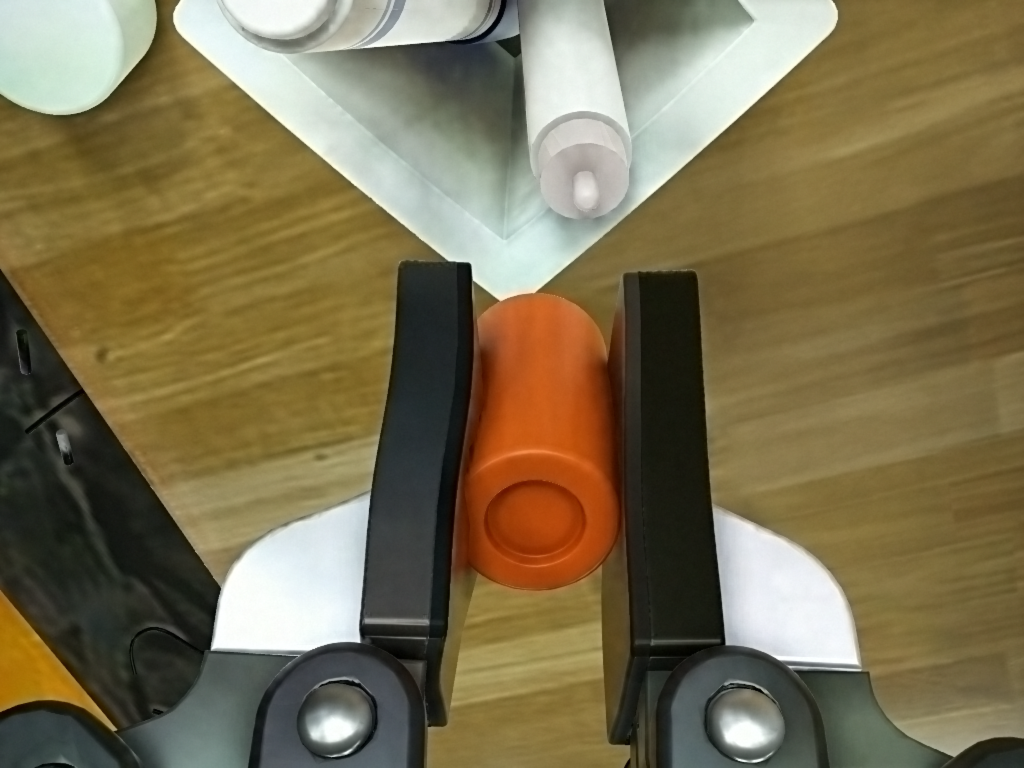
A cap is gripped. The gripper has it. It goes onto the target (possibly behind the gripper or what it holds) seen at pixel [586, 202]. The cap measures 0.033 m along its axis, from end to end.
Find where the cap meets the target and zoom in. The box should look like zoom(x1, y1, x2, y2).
zoom(280, 160, 820, 700)
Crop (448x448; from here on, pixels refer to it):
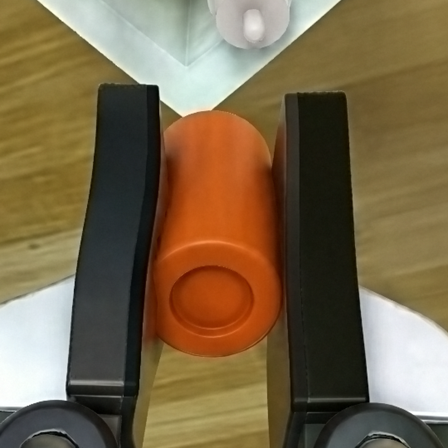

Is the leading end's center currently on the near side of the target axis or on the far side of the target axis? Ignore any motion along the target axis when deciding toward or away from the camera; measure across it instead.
Far side

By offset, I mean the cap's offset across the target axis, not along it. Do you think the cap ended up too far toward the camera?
No

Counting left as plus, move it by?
-7 mm

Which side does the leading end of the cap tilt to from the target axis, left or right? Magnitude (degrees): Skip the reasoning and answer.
Left, 1 degree

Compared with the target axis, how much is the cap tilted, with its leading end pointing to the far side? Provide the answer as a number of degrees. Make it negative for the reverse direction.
9

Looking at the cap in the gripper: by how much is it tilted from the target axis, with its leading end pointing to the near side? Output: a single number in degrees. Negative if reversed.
-9

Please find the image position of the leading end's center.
(211, 164)

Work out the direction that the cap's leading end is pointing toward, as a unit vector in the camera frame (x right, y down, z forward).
[0.02, -0.45, 0.89]

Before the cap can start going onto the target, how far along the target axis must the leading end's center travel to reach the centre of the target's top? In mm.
30 mm

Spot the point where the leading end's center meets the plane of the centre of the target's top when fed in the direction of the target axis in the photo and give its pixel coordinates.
(213, 58)

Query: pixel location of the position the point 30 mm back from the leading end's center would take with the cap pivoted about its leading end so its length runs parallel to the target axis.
(207, 322)
